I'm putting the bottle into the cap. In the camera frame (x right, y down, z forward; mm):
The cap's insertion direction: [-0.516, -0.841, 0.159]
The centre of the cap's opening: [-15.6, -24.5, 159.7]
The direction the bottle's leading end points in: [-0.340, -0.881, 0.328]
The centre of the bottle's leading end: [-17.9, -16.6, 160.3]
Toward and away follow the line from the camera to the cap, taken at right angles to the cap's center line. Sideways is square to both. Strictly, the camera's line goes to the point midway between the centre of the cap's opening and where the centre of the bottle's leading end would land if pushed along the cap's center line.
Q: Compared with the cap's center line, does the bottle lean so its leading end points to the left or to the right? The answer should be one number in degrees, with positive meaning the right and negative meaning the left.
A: 10
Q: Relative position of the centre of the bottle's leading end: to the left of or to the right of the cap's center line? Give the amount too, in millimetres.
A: Left, 6.0 mm
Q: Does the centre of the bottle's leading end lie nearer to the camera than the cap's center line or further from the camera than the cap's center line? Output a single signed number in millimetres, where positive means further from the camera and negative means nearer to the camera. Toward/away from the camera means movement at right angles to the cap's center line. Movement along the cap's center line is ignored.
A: 1.6
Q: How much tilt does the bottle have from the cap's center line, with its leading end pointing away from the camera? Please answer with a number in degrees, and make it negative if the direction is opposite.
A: 10
